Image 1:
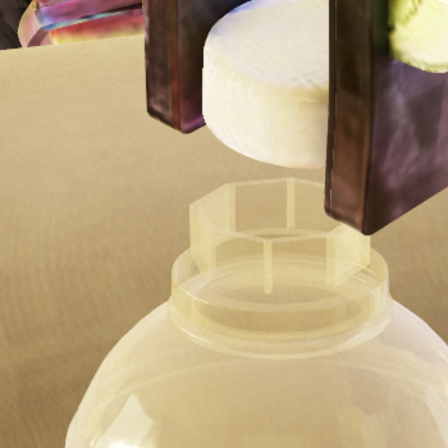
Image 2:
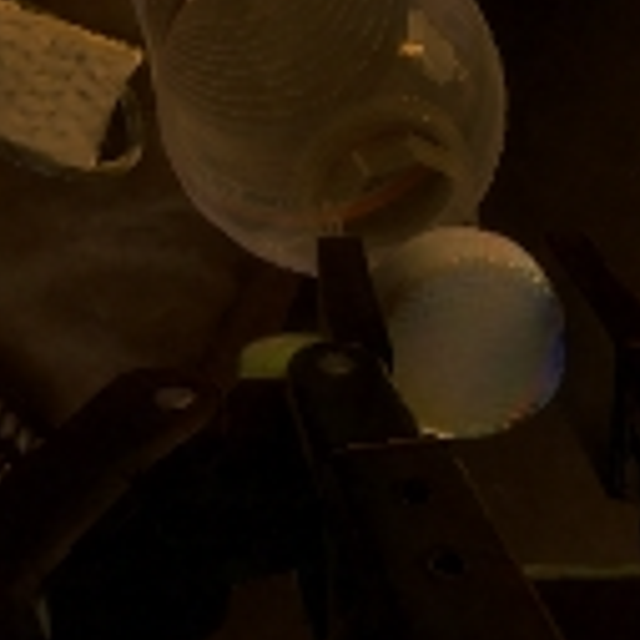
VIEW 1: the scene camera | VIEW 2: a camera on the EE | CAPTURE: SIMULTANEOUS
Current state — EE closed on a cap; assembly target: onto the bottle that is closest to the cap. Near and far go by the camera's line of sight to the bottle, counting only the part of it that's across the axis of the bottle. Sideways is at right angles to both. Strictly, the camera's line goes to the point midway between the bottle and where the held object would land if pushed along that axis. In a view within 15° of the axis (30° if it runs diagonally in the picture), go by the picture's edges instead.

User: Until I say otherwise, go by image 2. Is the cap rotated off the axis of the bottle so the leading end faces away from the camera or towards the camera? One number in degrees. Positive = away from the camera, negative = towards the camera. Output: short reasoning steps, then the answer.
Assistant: Leading end at (454, 317)
10 mm back along its center line: (468, 351)
If it were straight, that would be at (479, 358)
The difference has a component of 11.3 px towards the camera
At about 5.52 px/mm, that's 11.3 / 5.52 = 2.0 mm
Its rear end leans asin(2.0 / 10) = 12° that way, so its leading end points away from the camera
Answer: 12
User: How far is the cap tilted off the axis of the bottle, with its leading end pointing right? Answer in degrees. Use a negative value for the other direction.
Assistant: 4
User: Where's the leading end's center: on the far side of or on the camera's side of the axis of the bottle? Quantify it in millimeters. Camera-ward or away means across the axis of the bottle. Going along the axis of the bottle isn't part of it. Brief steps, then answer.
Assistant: Image 2: leading end at (454, 317), bottle at (406, 223)
Image 1: leading end at (311, 110), bottle at (279, 209)
Let g be the gap along the axis, d the offset away from image 2's camera, and s the offset to the right in image 2
s ≈ -1.3 mm
In image 2 it looks 15.4 mm out along the axis: 0.58 g + 0.81 d + 0.01 s = 15.4
In image 1 it looks 13.1 mm out along the axis: 0.93 g + 0.35 d + 0.09 s = 13.1
Solving: g = 9.7 mm, d = 12.1 mm
Answer: 12.1 mm to the far side
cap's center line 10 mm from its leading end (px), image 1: (313, 45)
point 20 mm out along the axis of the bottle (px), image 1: (278, 62)
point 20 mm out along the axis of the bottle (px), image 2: (452, 297)
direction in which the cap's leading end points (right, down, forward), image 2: [0.02, -0.26, 0.97]
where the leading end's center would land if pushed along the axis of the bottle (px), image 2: (433, 281)
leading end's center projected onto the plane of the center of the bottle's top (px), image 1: (311, 178)
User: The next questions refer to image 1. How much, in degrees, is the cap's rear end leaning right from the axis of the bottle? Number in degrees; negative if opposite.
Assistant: 1
